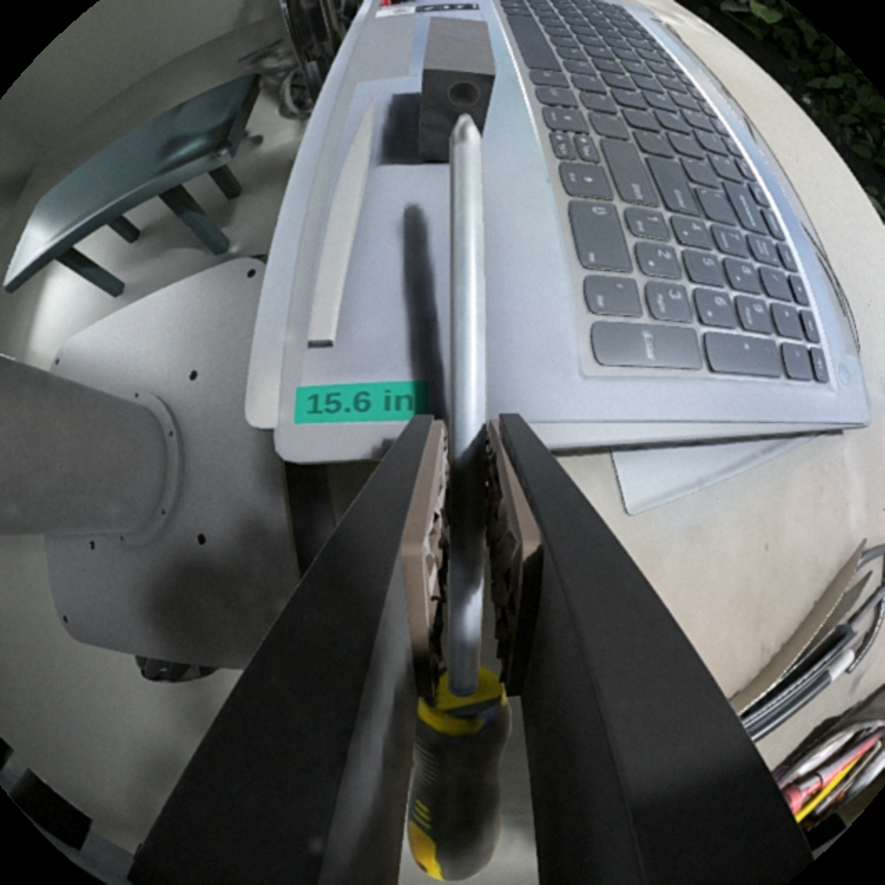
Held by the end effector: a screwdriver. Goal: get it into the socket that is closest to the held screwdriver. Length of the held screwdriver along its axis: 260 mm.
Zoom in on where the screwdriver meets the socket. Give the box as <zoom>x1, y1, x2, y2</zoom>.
<zoom>380, 0, 590, 210</zoom>
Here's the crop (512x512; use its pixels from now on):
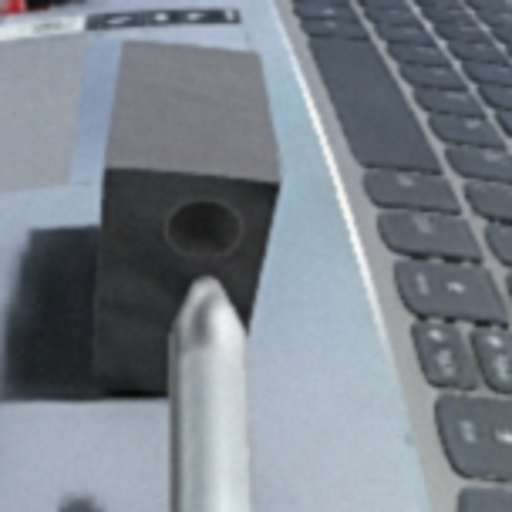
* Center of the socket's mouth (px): [203, 229]
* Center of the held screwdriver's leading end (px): [205, 279]
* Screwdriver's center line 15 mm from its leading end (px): [208, 380]
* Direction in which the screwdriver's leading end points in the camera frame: [0.00, -1.00, -0.09]
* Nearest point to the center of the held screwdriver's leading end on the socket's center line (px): [205, 311]
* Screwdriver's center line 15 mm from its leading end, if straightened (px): [207, 358]
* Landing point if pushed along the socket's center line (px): [204, 199]

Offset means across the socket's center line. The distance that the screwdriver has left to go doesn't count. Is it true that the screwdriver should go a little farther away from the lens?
Yes

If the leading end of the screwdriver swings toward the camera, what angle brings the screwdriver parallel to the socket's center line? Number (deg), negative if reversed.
-13

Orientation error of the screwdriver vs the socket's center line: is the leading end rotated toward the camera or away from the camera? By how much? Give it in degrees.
Toward, 13°
